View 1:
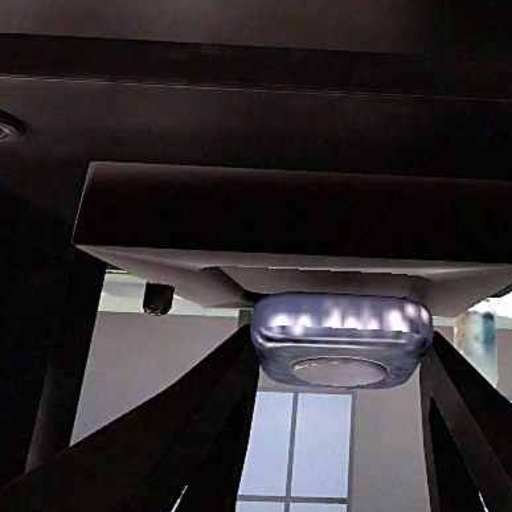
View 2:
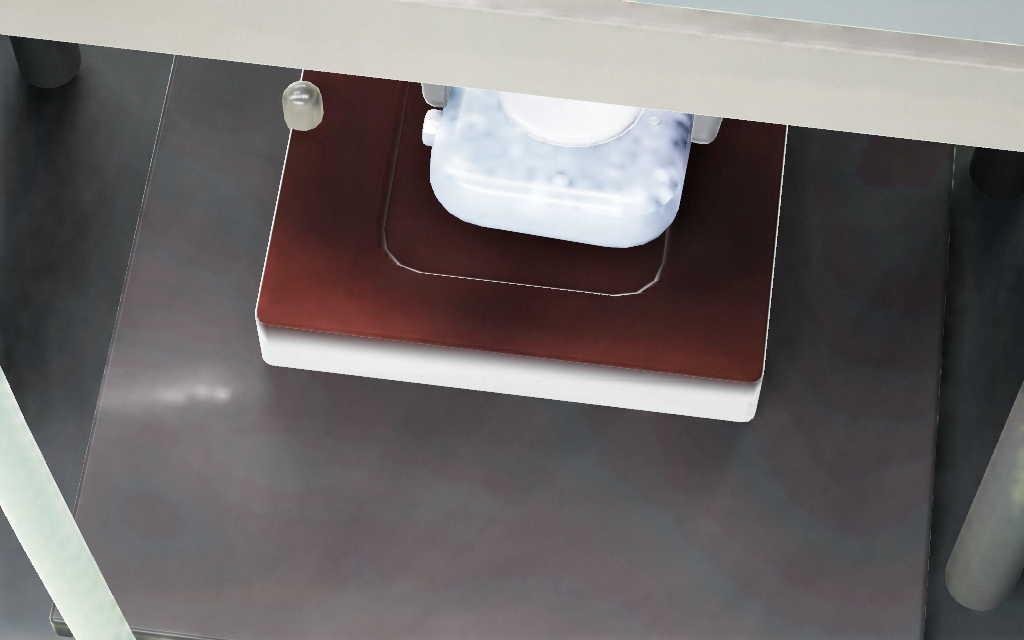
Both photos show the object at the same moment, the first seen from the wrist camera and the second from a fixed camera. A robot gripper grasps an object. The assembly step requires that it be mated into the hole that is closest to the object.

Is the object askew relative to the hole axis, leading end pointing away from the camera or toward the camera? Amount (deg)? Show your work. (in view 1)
If it were straight, the object would be seen about 84° from end-on
It's seen about 71° from end-on
Its back end leans 84 - 71 = 13° toward the camera, so its leading end points away from the camera
So: Away, 13°
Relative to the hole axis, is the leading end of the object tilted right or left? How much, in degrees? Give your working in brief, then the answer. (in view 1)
Leading end at [341, 327]
10 mm back along its center line: [339, 369]
If it were straight, that would be at [339, 370]
The difference has a component of 0.1 px left
At about 4.29 px/mm, that's 0.1 / 4.29 = 0.0 mm
Its back end leans asin(0.0 / 10) = 0° that way
So: 0°
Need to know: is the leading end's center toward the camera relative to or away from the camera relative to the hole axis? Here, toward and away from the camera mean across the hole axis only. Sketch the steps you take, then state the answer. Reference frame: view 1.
View 1: leading end at [341, 327], hole at [321, 292]
View 2: leading end at [567, 139], hole at [537, 143]
Let g be the gap along the axis, d the offset away from view 1's camera, and s the offset to the right in view 1
s ≈ 5.2 mm
In view 1 it looks 8.0 mm out along the axis: 0.99 g + 0.16 d = 8.0
In view 2 it looks 0.7 mm out along the axis: 0.51 g - 0.85 d - 0.13 s = 0.7
Solving: g = 7.6 mm, d = 2.9 mm
So: Away
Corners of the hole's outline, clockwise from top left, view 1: [187, 264], [438, 275], [408, 311], [244, 304]
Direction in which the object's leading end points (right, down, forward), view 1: [0.02, -0.85, 0.52]
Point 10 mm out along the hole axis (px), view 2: [538, 111]
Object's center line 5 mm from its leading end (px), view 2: [569, 117]
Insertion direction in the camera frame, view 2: [-0.01, 0.45, 0.89]
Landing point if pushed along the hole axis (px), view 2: [566, 163]
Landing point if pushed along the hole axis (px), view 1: [343, 295]
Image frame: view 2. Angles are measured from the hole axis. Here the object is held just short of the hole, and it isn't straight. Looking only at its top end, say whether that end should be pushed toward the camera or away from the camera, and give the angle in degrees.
Toward the camera, 13°
